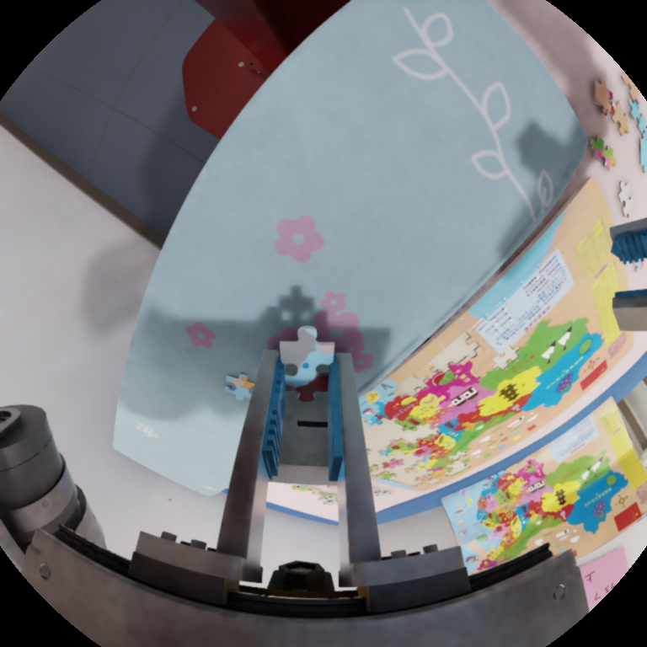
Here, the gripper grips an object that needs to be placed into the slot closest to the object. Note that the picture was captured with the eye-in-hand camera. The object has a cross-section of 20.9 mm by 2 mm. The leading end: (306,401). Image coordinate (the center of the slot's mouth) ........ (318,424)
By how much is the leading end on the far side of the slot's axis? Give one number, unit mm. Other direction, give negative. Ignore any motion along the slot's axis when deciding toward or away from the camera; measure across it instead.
-2
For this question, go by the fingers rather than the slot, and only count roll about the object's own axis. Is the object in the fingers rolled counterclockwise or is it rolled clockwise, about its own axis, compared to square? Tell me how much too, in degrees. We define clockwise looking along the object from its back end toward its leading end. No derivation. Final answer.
2 degrees counterclockwise
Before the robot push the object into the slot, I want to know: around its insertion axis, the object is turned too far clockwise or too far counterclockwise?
Too far counterclockwise
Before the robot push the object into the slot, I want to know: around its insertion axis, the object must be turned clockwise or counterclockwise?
Clockwise
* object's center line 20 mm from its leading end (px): (306,370)
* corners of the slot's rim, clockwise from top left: (297,420), (339,422), (339,427), (297,426)
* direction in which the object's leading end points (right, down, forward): [-0.05, 0.83, 0.56]
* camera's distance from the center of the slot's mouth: 14.6 cm
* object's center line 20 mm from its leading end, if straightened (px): (306,371)
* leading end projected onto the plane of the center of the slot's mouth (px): (306,426)
